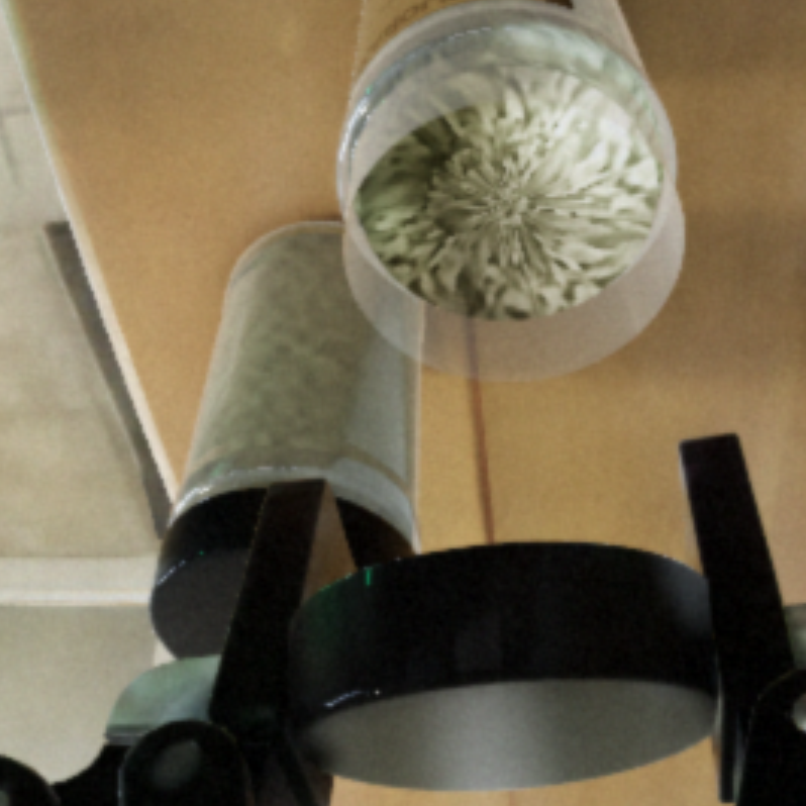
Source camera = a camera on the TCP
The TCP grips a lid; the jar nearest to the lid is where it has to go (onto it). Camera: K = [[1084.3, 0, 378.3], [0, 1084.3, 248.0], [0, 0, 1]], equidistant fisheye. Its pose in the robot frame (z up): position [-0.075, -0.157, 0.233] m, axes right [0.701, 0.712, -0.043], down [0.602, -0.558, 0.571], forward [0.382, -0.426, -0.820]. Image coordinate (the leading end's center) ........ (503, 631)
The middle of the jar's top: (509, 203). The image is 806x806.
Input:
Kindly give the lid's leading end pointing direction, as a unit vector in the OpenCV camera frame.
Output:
[-0.01, -0.75, 0.66]

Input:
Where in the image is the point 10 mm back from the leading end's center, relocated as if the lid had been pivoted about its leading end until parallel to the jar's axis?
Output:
(506, 711)

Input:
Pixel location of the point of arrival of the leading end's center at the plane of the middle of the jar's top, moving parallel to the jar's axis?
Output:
(489, 345)

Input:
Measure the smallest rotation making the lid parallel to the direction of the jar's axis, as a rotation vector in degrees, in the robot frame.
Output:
[-8, -12, 0]

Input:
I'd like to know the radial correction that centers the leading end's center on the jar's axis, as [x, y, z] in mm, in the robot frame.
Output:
[-15.5, 16.9, 0.0]

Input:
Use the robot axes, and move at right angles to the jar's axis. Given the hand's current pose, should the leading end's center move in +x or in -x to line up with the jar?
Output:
-x

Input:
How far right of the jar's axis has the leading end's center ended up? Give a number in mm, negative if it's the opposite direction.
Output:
-4.1

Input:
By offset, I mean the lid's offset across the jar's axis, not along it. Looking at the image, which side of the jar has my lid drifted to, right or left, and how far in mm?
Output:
Left, 4.1 mm

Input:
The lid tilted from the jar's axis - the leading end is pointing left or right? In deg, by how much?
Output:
left, 1°

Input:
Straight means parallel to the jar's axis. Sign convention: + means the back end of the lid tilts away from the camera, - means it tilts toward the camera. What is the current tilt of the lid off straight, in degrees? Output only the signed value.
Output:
+14

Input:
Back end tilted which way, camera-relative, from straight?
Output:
Away from the camera.

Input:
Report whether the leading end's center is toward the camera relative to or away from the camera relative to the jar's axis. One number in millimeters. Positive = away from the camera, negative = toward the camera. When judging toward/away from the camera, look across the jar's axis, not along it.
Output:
22.5

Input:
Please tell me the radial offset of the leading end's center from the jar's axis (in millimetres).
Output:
22.9 mm
